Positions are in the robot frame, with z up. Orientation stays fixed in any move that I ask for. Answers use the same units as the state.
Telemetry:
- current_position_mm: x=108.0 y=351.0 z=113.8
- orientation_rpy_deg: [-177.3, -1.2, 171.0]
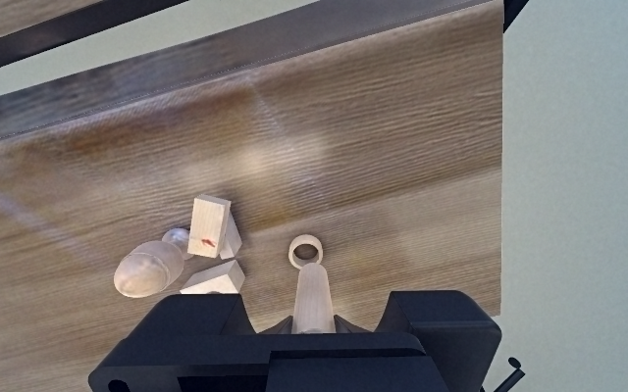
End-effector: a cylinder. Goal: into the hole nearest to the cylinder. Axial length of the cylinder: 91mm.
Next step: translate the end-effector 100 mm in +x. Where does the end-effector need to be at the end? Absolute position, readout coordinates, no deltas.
x=208.0 y=351.0 z=113.8
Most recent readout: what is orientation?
[-177.3, -1.2, 171.0]
